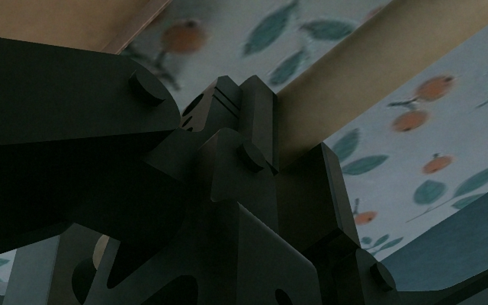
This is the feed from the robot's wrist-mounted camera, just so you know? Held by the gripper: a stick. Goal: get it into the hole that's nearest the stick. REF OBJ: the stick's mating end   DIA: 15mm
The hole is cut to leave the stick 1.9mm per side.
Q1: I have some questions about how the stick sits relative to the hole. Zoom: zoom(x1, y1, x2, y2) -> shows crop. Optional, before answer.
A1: zoom(30, 165, 170, 305)
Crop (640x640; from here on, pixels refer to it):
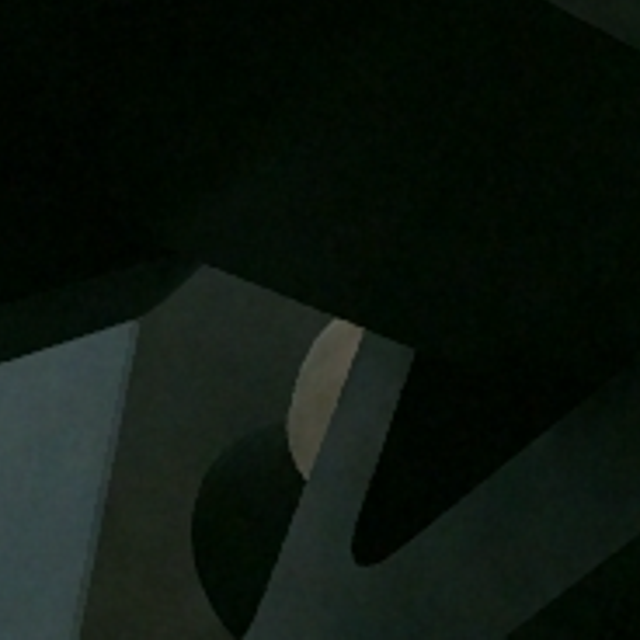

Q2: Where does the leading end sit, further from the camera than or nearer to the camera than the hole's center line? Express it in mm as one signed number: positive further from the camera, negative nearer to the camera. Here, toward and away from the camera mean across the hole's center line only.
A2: 3

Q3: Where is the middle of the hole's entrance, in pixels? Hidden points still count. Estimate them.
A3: (321, 551)

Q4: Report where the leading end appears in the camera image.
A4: (354, 442)

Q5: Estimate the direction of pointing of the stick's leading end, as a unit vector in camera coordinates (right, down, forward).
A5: [-0.70, 0.54, 0.47]

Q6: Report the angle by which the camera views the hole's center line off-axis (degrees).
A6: 40 degrees

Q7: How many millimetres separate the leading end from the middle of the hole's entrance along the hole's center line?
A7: 5 mm
